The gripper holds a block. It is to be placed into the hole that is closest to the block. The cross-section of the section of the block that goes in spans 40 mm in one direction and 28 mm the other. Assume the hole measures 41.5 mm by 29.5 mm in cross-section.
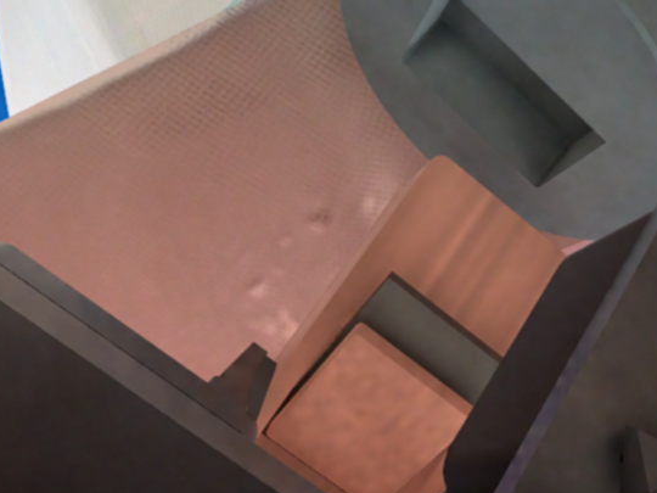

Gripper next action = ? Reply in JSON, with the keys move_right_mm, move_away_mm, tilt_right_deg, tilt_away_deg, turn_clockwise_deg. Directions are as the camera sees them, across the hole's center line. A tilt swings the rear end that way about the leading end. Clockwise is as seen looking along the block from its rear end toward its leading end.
{"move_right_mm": -16.2, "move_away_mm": -21.0, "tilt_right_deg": -5, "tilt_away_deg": 1, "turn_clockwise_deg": -2}
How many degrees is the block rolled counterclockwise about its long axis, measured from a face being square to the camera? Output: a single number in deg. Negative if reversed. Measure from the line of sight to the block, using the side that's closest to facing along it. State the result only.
-12
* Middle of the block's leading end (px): [484, 227]
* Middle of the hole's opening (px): [495, 97]
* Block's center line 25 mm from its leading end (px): [425, 314]
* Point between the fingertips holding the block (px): [339, 440]
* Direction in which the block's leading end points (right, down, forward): [0.55, -0.80, 0.25]
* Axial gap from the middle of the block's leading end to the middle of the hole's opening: 0.0132 m
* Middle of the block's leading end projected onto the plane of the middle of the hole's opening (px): [518, 186]
